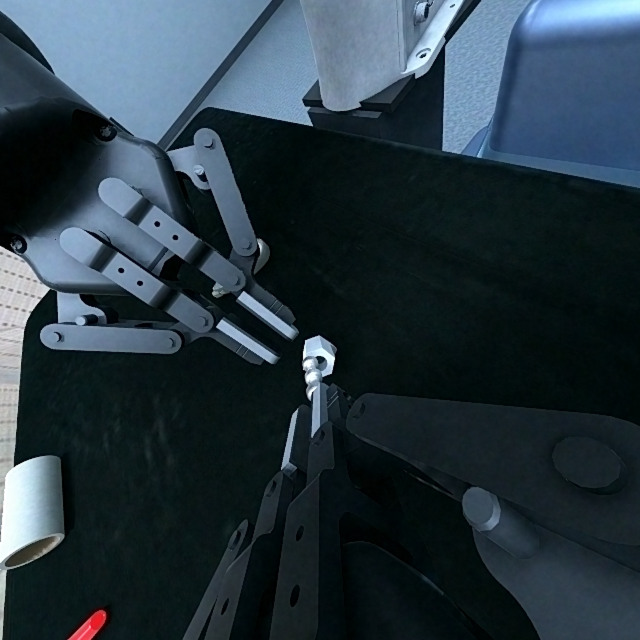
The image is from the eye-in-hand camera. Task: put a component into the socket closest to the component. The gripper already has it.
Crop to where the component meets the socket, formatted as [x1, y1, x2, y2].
[270, 320, 370, 420]
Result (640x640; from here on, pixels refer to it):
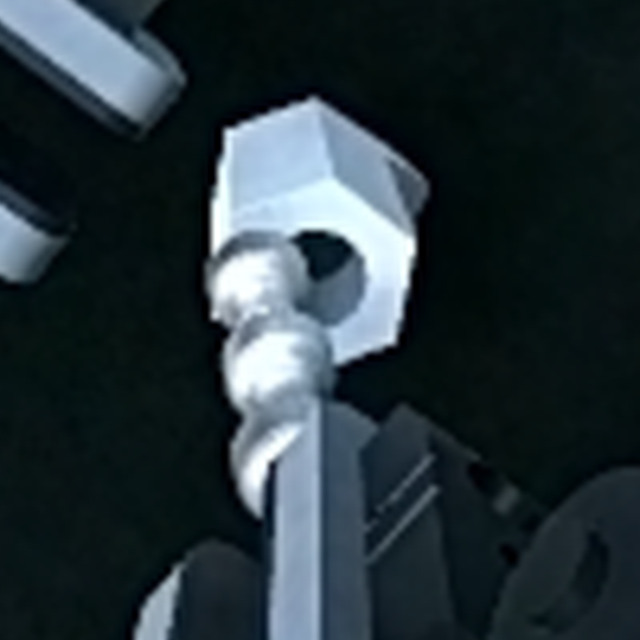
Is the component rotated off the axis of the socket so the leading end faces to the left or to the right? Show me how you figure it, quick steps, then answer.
Leading end at (255, 272)
20 mm back along its center line: (281, 378)
If it were straight, that would be at (262, 351)
The difference has a component of 16.0 px to the right
At about 10.41 px/mm, that's 16.0 / 10.41 = 1.5 mm
Its tail end leans asin(1.5 / 20) = 4° that way, so its leading end points to the left
=> left
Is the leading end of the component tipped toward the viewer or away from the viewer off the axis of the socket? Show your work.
If it were straight, the component would be seen about 22° from end-on
It's seen about 32° from end-on
Its tail end leans 32 - 22 = 10° away from the viewer, so its leading end points toward the viewer
=> toward
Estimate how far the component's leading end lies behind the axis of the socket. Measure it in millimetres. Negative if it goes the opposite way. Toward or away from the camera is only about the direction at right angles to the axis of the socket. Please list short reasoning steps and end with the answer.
Leading end at (255, 272), socket at (314, 280)
Gap along the axis ≈ 2.0 mm
Pushed straight in, it lands at (255, 265)
Its miss has a component of 23.3 px toward the viewer
Scale that way ≈ 8.52 px/mm
Offset = 23.3 / 8.52 = 2.7 mm
=> -2.7
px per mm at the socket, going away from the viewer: 8.5
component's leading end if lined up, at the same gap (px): (316, 287)
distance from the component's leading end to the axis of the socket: 6.9 mm
